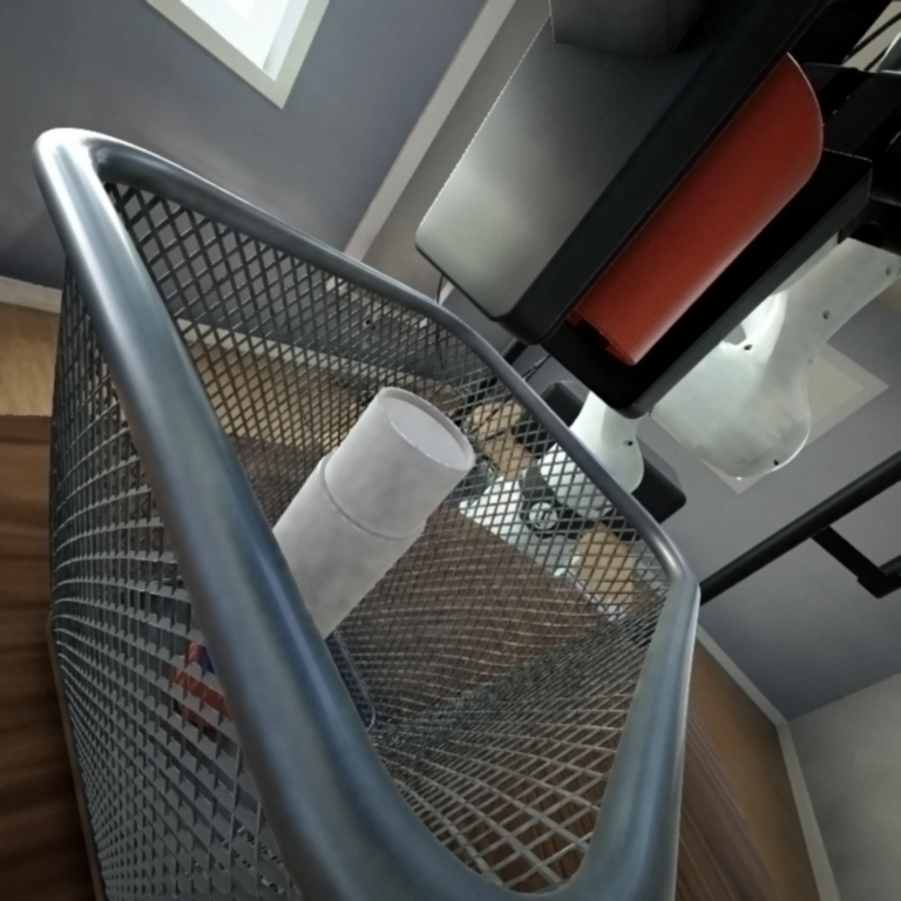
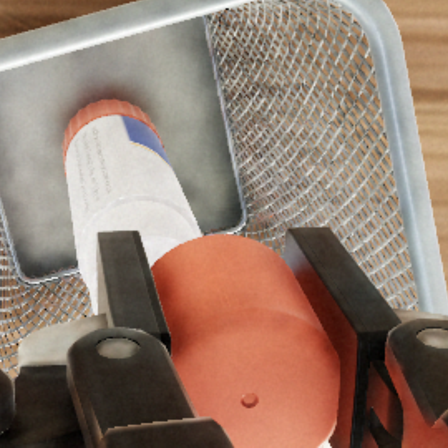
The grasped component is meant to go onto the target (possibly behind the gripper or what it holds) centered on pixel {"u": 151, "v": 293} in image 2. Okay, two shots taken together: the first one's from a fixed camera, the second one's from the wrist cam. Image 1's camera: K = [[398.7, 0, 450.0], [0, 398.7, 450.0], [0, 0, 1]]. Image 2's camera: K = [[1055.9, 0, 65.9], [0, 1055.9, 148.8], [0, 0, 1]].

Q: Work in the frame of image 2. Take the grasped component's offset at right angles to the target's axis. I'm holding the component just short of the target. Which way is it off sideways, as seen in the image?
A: Right.

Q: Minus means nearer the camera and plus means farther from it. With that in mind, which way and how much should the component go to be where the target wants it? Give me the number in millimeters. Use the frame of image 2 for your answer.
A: +7.7 mm
